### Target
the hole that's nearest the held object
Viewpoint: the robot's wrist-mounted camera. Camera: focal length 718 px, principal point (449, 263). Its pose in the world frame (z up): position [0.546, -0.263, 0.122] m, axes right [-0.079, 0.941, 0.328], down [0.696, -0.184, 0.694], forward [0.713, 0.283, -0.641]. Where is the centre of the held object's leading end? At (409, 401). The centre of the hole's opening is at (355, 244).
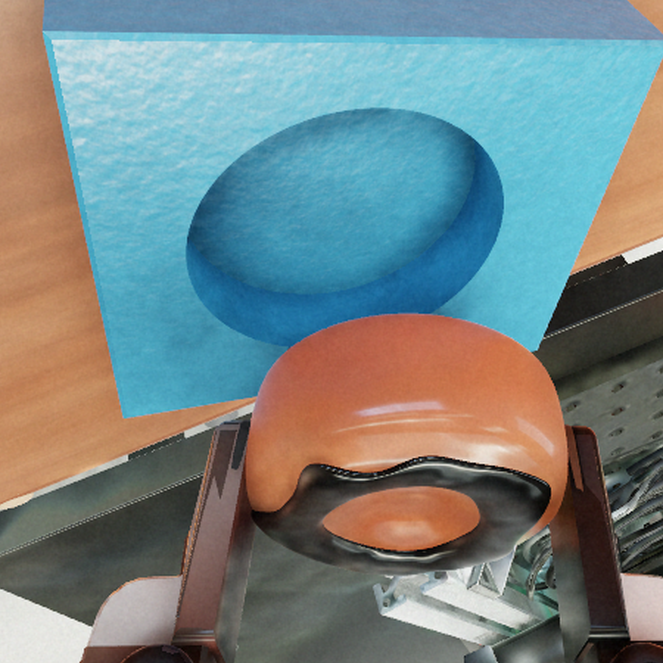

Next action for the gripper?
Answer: Tilt the held object's tail end 17.1 degrees right and 4.1 degrees away from the camera, pivoting on its leading end. Move the held object 27.7 mm toward the camera. Then push it straight in.

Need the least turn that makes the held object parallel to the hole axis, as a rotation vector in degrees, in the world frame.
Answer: [-18, 0, 0]

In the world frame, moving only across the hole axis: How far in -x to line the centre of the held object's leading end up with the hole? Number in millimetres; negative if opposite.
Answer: 27.1

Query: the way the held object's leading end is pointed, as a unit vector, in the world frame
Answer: [0.00, 0.30, -0.95]

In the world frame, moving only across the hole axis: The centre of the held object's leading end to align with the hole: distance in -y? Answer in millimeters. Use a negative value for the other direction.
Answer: 5.8

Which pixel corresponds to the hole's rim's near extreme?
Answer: (310, 118)

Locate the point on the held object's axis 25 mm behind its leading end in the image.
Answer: (407, 519)

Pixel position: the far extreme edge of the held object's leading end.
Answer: (431, 470)

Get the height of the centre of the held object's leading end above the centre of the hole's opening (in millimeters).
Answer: 19.8 mm

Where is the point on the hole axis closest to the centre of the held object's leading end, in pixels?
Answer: (383, 321)

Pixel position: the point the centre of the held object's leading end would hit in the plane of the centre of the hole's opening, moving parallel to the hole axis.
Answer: (382, 328)
